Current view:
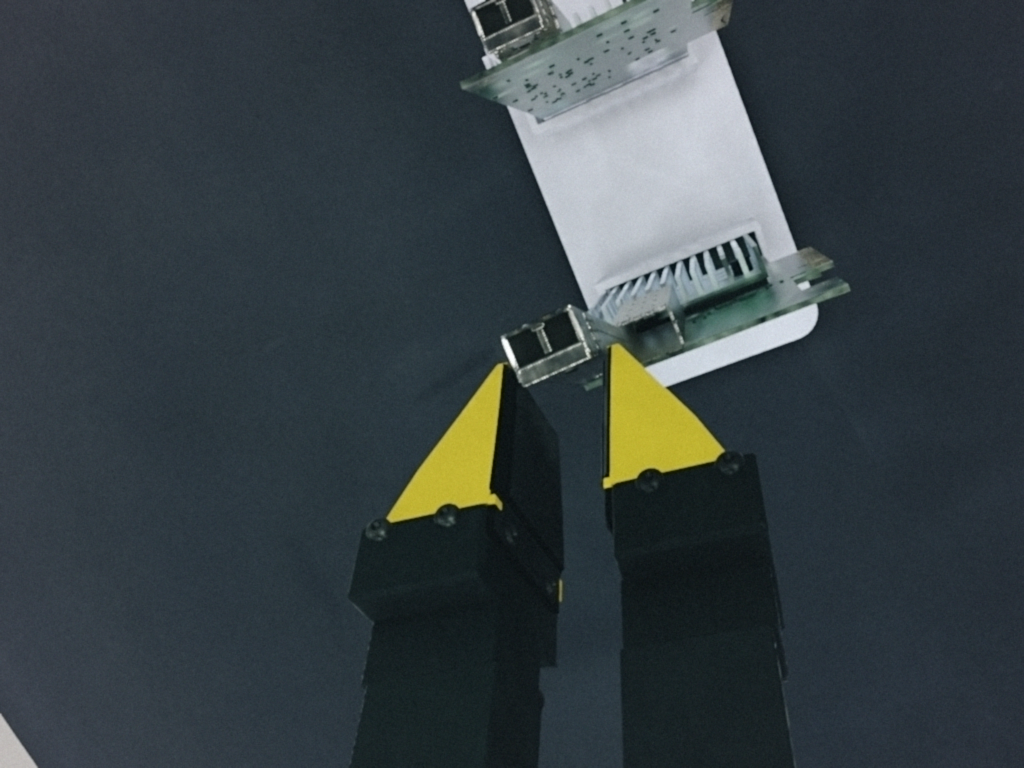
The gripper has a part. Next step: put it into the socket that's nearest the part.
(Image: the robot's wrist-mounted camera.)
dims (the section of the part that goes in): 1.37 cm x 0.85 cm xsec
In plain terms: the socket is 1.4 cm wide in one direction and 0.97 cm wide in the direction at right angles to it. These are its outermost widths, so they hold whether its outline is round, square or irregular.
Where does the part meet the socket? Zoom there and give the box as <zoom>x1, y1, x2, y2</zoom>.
<zoom>520, 300, 740, 520</zoom>
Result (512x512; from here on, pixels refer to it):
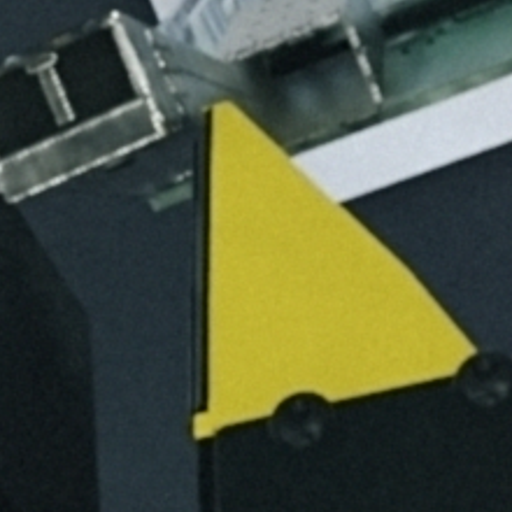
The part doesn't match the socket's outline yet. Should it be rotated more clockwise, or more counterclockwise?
It should be rotated more clockwise.
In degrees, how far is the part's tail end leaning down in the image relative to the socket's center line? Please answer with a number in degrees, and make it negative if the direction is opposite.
-13
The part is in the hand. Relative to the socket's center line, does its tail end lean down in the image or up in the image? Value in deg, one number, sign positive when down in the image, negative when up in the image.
-13
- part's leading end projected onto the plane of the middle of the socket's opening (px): (201, 129)
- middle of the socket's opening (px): (292, 90)
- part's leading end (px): (197, 136)
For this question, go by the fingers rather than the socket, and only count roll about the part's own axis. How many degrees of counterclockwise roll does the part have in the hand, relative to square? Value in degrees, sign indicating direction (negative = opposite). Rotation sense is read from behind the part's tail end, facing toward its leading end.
11
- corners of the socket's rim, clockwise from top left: (207, 71), (341, 18), (378, 110), (244, 161)
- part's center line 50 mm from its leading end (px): (76, 105)
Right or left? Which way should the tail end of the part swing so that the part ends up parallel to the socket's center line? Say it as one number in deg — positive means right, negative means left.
6
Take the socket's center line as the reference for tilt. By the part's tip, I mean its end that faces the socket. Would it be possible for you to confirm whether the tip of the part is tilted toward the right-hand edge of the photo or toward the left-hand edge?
It is tilted toward the right-hand edge.
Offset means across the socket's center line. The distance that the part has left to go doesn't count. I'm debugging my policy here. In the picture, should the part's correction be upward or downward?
Upward
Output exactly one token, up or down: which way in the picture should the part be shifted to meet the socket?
up
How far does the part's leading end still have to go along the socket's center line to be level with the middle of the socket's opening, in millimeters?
Can't tell exactly when looking along the axis: roughly 0 to 12 mm. A side view would help.
